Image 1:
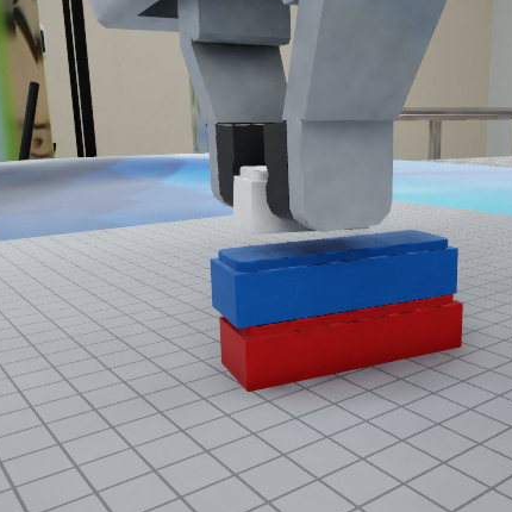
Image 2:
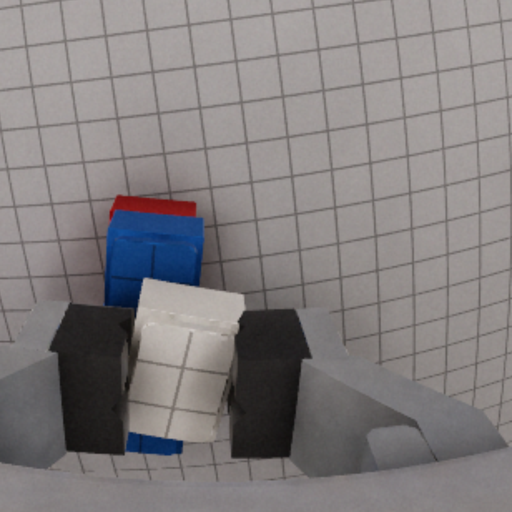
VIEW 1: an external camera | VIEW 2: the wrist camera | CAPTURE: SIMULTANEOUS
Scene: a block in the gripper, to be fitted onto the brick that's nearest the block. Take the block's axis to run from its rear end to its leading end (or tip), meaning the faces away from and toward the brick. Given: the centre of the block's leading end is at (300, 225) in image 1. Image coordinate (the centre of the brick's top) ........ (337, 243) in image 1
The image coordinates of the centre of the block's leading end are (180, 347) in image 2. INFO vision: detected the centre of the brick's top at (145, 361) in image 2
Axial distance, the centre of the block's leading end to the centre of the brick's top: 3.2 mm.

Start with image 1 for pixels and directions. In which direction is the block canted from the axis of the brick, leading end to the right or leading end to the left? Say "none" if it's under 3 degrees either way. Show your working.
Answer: Leading end at (300, 225)
10 mm back along its center line: (300, 175)
If it were straight, that would be at (299, 175)
The difference has a component of 0.9 px to the right
At about 5.07 px/mm, that's 0.9 / 5.07 = 0.2 mm
Its rear end leans asin(0.2 / 10) = 1° that way, so its leading end points to the left
Answer: none
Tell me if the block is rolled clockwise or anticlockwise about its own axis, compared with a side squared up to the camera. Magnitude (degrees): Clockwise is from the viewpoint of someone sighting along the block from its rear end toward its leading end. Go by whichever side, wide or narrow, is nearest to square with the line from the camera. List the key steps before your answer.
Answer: Across its leading end, its midline runs from (241, 228) to (354, 223)
Square to the camera, that would run from (240, 225) to (359, 225)
So it's rolled about 18° anticlockwise
Answer: Anticlockwise, 18 degrees
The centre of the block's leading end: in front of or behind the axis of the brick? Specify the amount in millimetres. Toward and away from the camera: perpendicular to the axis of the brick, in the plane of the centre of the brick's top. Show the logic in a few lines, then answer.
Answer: Image 1: leading end at (300, 225), brick at (337, 243)
Image 2: leading end at (180, 347), brick at (145, 361)
Let g be the gap along the axis, d the offset away from image 1's camera, and s the offset to the right in image 1
s ≈ -7.4 mm
In image 1 it looks 3.6 mm out along the axis: 0.98 g + 0.19 d + 0.01 s = 3.6
In image 2 it looks 5.1 mm across the axis (right is positive): 0.93 d - 0.37 s = 5.1
Solving: g = 3.3 mm, d = 2.5 mm
Answer: Behind, 2.5 mm
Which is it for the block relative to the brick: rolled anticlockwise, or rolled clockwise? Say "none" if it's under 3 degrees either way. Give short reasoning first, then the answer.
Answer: Across its leading end, its midline runs from (241, 228) to (354, 223)
Matched to the brick, that would run from (243, 229) to (352, 222)
So it's rolled about 6° clockwise
Answer: Clockwise
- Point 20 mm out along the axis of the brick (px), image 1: (337, 139)
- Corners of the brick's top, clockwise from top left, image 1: (214, 248), (413, 228), (452, 238), (238, 262)
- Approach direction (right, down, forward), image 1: [0.01, 0.97, 0.23]
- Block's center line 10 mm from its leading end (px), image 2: (178, 382)
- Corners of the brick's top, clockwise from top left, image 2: (110, 238), (198, 246), (177, 458), (102, 450)
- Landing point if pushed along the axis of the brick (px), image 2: (180, 337)
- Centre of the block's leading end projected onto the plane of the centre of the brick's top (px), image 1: (300, 241)
